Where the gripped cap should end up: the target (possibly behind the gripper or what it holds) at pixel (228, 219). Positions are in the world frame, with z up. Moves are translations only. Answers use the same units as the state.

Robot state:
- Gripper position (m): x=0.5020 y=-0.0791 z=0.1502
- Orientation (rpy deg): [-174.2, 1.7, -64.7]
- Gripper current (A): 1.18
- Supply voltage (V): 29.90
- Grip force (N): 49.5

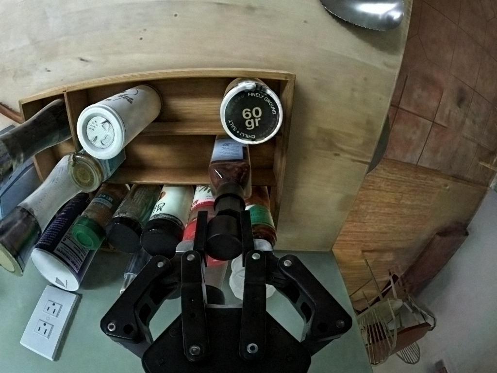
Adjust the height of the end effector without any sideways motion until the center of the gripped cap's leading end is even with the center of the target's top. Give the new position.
x=0.5020 y=-0.0791 z=0.1446
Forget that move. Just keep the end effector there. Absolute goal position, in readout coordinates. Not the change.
x=0.5020 y=-0.0791 z=0.1502
